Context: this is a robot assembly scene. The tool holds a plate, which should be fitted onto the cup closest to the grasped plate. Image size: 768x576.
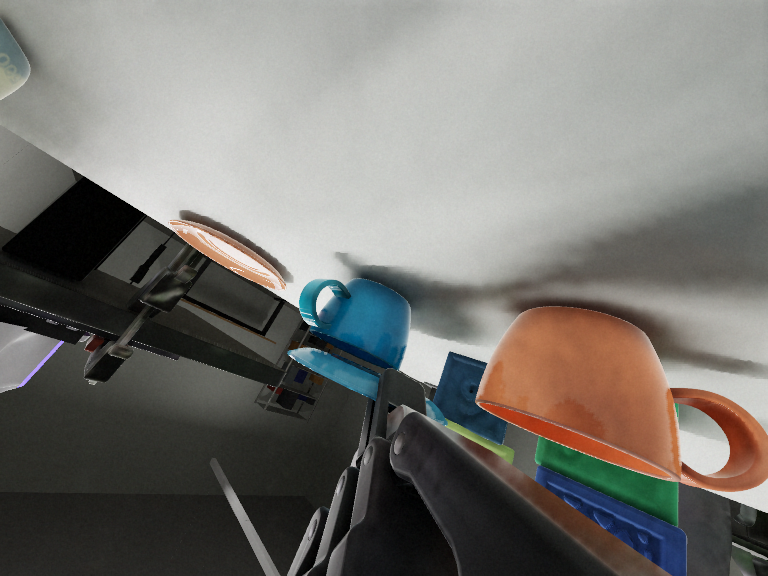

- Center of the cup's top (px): (353, 351)
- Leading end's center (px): (372, 370)
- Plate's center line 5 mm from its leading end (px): (369, 378)
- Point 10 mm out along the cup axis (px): (346, 367)
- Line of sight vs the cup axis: 85 deg
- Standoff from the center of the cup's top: 5.2 mm
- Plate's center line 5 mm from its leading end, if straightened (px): (368, 378)
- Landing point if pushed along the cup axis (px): (376, 362)
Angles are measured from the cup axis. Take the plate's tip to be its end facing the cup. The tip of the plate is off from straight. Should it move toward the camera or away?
away
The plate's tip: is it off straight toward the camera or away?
Toward, by 4°.
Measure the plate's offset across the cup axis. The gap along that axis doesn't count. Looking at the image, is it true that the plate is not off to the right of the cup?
No
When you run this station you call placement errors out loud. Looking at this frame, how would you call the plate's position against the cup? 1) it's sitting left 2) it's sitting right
2
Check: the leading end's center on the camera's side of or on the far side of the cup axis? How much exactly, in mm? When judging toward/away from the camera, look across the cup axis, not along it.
Can't tell exactly from this view: probably between 16.0 mm to the camera's side and 9.0 mm to the far side. A closer look or another angle would help.
